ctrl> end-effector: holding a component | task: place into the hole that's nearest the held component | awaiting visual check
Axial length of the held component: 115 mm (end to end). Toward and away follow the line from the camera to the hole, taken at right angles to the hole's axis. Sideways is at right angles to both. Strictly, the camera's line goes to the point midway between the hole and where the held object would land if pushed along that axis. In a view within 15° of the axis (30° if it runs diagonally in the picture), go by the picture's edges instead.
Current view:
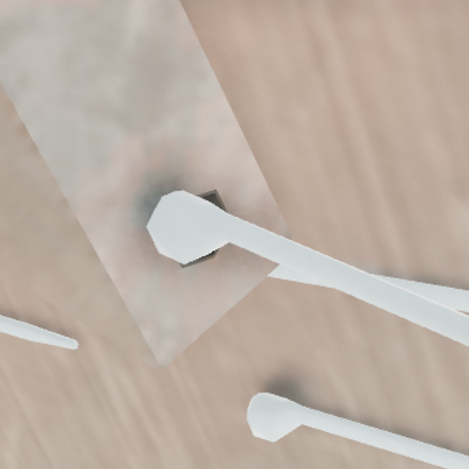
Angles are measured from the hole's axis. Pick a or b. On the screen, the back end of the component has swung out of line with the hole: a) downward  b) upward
b
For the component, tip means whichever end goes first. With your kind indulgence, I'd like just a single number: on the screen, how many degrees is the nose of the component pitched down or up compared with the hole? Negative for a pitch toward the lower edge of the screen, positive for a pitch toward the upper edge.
-3°
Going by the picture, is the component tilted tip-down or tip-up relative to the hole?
tip-down
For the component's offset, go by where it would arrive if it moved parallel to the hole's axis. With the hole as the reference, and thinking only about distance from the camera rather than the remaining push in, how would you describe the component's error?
Closer to the camera than the target
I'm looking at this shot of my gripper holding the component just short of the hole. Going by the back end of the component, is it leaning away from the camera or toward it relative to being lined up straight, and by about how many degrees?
Away from the camera, 7°
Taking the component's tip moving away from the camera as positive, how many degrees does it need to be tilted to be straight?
7°
